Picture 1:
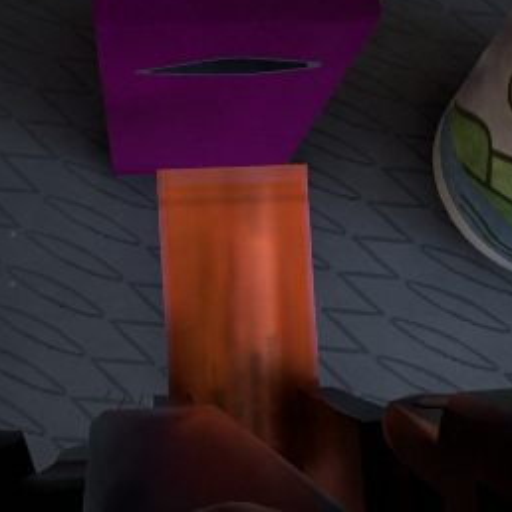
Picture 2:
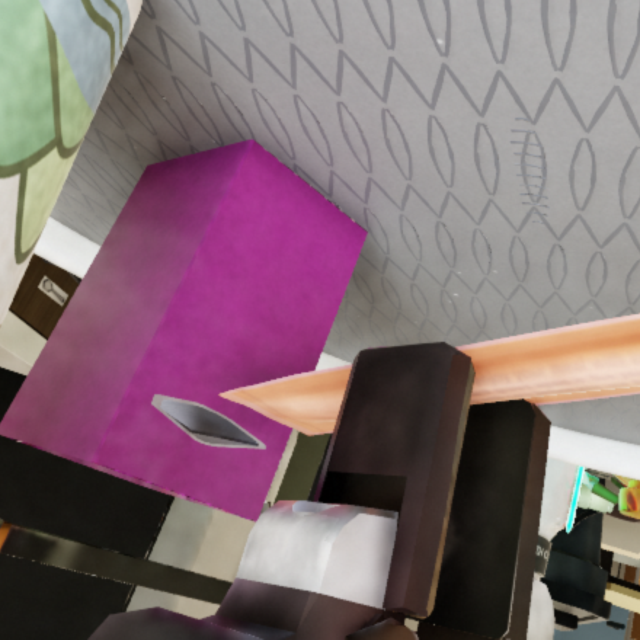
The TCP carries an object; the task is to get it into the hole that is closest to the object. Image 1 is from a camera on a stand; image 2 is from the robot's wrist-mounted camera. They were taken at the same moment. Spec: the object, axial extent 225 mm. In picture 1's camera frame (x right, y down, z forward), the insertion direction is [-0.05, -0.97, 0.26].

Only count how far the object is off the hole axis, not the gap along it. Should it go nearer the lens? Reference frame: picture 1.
Yes
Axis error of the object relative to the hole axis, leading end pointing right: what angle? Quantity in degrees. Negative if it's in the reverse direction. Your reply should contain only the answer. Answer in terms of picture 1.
1
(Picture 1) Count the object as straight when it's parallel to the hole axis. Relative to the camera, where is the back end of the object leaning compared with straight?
Away from the camera
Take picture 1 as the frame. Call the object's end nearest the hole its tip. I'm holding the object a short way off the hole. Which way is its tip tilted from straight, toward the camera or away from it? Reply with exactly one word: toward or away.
toward
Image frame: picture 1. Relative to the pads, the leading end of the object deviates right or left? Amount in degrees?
0 deg
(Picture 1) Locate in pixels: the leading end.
(231, 166)
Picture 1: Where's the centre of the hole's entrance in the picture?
(228, 66)
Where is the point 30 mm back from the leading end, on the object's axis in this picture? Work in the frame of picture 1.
(240, 340)
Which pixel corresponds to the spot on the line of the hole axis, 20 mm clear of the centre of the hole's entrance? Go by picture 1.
(236, 177)
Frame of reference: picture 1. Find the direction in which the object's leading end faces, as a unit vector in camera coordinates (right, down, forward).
[-0.05, -1.00, 0.06]
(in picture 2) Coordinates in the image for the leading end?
(265, 415)
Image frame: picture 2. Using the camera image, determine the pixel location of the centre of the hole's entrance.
(211, 428)
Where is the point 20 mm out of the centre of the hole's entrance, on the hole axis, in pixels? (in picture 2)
(266, 438)
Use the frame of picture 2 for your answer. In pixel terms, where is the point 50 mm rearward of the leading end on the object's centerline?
(460, 386)
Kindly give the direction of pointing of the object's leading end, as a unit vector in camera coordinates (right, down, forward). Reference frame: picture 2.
[-0.80, 0.25, 0.55]
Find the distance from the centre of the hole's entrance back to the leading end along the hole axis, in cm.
1.67 cm
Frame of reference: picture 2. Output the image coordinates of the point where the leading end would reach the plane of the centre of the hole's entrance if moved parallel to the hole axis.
(220, 408)
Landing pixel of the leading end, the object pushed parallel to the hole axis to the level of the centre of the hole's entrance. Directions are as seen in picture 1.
(224, 77)
